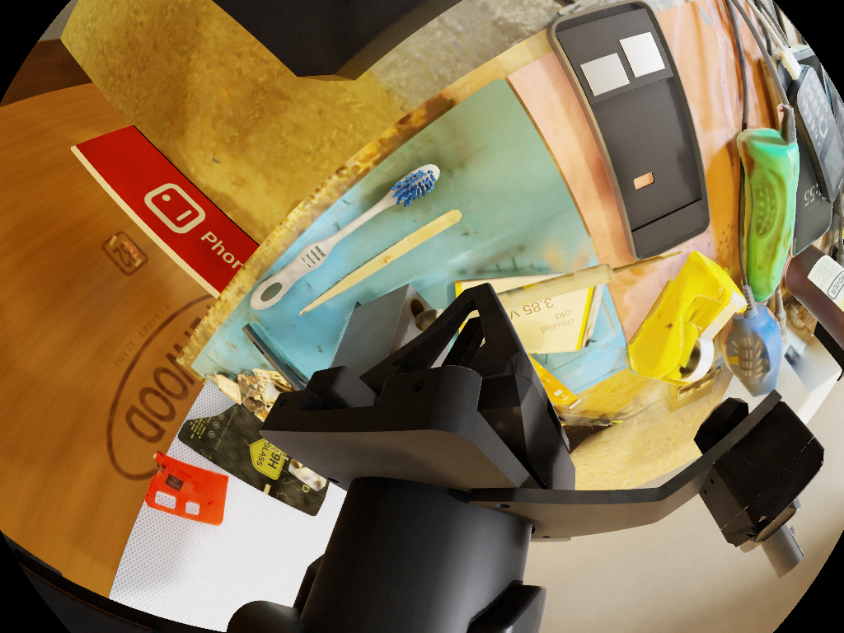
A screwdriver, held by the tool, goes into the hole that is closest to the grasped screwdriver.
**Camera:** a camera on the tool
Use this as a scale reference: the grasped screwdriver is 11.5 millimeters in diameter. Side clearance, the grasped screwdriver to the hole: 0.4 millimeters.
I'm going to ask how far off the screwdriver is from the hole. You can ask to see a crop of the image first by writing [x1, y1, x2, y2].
[380, 270, 480, 370]
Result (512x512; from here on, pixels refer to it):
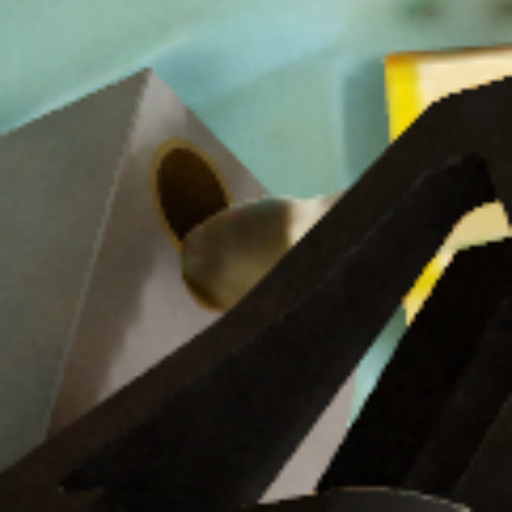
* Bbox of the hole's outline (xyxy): [157, 148, 230, 258]
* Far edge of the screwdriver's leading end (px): (230, 261)
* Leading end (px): (206, 270)
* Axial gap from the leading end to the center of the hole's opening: 0.7 mm
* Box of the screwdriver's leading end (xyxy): [177, 225, 234, 316]
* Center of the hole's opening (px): (194, 203)
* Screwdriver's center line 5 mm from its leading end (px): (245, 260)
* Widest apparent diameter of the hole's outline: 116 px
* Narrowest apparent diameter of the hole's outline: 64 px
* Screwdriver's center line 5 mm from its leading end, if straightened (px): (244, 257)
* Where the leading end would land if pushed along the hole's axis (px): (201, 272)
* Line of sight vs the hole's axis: 57°
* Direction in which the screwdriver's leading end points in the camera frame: [-0.80, 0.22, 0.56]
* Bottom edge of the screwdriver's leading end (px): (220, 315)
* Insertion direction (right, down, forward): [-0.78, 0.29, 0.55]
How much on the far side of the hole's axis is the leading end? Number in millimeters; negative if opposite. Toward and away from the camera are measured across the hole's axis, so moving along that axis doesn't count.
-3.5
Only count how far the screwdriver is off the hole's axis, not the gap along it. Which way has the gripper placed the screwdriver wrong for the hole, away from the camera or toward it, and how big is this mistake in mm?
Toward the camera, 3.5 mm.
